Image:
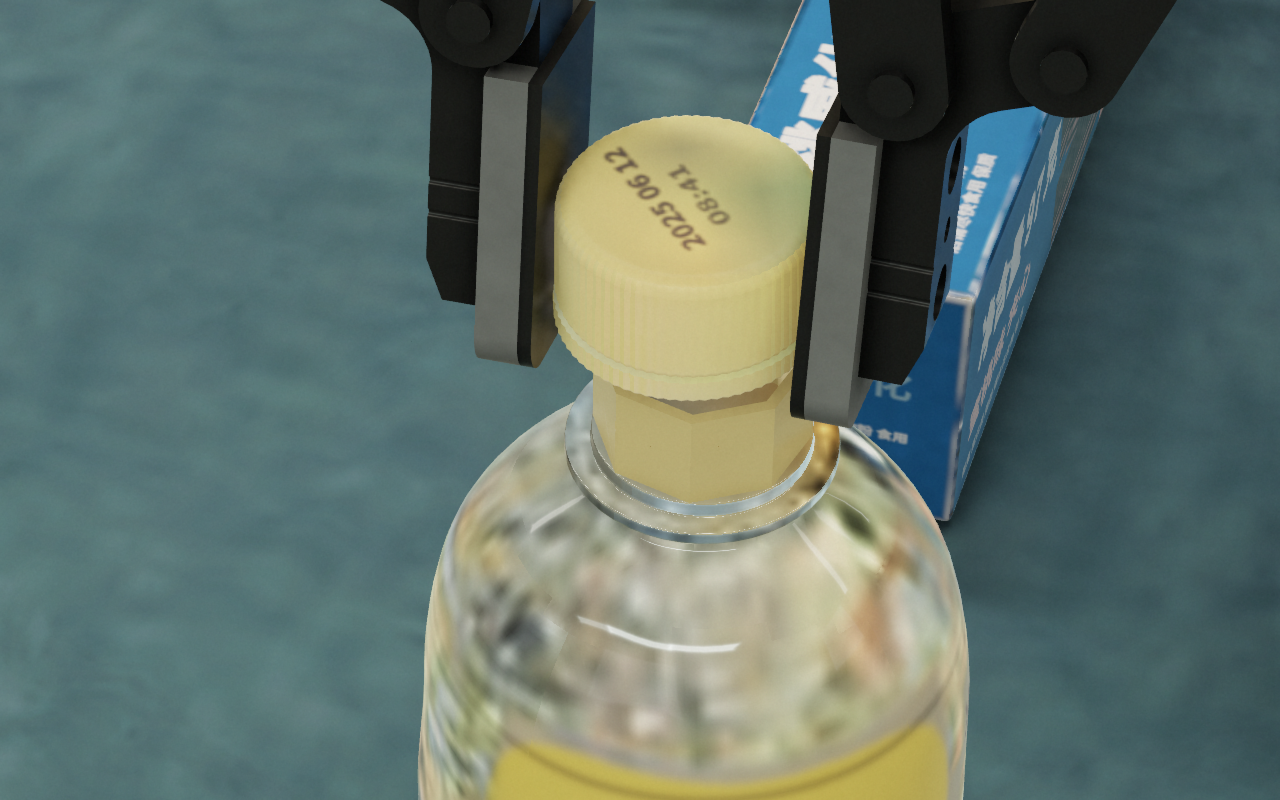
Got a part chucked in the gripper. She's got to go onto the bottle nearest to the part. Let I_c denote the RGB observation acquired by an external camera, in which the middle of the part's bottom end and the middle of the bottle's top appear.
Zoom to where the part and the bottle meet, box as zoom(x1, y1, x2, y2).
zoom(440, 120, 850, 530)
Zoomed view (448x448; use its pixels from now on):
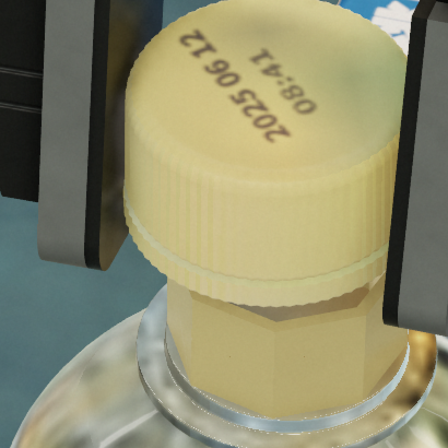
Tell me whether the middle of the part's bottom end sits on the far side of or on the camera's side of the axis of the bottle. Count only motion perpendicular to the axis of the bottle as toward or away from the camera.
camera's side
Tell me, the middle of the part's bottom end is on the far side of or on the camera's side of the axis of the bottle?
camera's side
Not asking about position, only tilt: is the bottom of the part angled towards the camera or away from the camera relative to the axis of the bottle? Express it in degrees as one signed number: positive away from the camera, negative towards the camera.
0
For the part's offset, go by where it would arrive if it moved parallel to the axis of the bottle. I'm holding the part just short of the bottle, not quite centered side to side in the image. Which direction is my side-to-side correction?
Rightward.
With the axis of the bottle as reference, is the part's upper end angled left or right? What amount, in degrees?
left, 1 degree
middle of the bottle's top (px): (289, 247)
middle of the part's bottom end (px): (272, 205)
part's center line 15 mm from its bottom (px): (272, 97)
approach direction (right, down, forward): [-0.01, 0.72, 0.70]
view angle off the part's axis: 47 degrees
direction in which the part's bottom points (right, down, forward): [0.00, 0.72, 0.69]
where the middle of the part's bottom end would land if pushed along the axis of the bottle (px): (271, 256)
